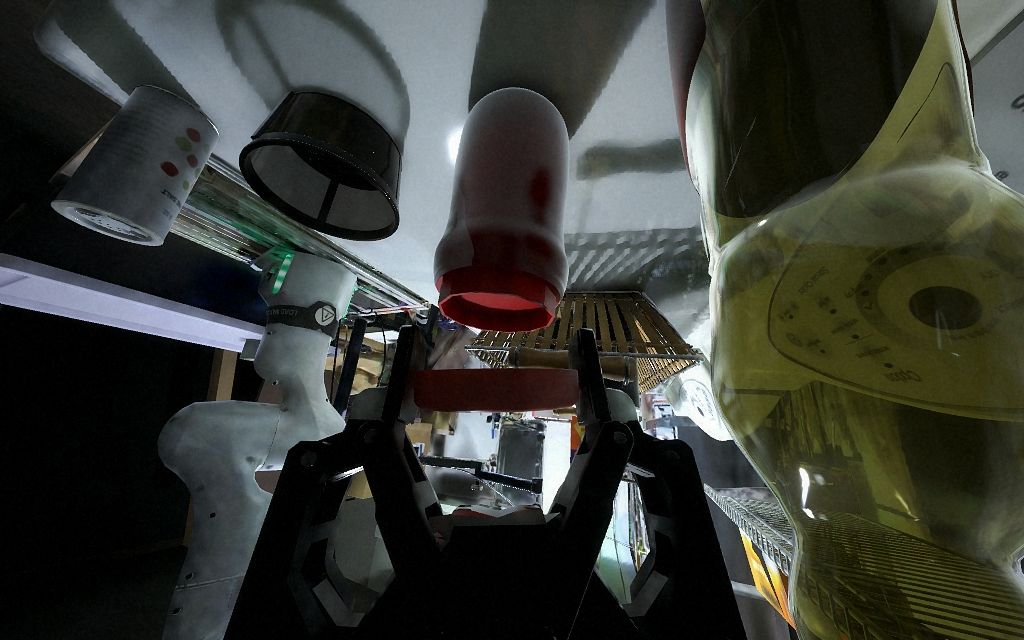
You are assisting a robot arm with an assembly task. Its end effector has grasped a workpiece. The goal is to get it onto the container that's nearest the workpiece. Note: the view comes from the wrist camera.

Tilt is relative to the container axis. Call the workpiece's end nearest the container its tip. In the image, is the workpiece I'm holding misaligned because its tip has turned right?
No
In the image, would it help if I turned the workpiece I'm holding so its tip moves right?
Yes
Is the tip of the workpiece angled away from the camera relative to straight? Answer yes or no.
no
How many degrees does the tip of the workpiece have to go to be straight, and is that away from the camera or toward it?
8°, away from the camera
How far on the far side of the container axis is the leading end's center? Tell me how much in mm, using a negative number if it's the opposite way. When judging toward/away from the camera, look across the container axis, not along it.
-18.3
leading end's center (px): (497, 371)
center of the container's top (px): (496, 315)
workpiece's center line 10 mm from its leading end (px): (497, 395)
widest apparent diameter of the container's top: 116 px
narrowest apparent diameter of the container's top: 40 px
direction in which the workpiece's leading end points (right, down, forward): [-0.01, -0.98, 0.19]
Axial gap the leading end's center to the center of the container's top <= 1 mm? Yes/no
no
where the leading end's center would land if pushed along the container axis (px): (504, 302)
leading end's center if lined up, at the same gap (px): (489, 376)
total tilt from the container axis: 10°
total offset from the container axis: 18.6 mm
